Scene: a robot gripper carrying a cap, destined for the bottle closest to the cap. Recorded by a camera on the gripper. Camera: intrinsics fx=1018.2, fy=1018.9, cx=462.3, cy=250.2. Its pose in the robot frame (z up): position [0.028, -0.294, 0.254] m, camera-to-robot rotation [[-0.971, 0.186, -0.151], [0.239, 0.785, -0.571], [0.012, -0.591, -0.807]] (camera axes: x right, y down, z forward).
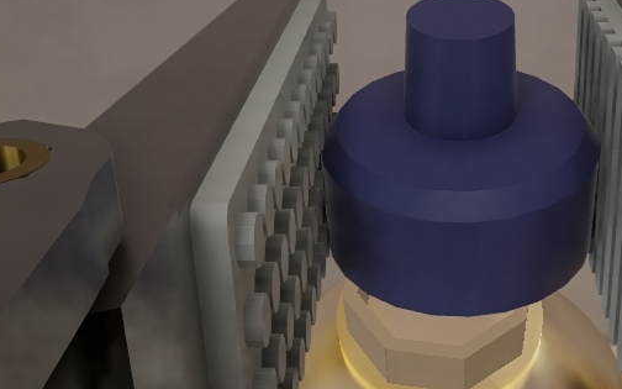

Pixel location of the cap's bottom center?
(459, 230)
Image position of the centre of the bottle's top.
(440, 275)
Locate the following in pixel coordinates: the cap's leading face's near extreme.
(460, 317)
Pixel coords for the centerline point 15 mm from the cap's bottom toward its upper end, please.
(460, 91)
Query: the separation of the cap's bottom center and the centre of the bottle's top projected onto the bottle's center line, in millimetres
7.3 mm
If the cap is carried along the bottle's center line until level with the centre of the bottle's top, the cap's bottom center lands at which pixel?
(459, 274)
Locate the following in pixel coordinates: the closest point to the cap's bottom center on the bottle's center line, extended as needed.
(440, 232)
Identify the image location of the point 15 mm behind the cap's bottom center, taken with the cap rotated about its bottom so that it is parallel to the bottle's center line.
(461, 121)
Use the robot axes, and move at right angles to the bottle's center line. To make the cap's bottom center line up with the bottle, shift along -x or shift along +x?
+x
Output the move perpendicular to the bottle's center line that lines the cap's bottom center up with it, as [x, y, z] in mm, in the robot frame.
[1.9, -0.2, 0.0]
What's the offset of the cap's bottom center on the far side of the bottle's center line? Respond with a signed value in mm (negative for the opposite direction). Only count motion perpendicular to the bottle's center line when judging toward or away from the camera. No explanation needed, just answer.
0.2
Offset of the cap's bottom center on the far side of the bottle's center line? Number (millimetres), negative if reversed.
0.2
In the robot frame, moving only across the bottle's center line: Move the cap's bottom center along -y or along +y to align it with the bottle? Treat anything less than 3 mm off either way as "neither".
neither
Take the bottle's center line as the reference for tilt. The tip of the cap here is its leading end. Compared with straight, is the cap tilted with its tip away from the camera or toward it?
It's tilted with its tip toward the camera.
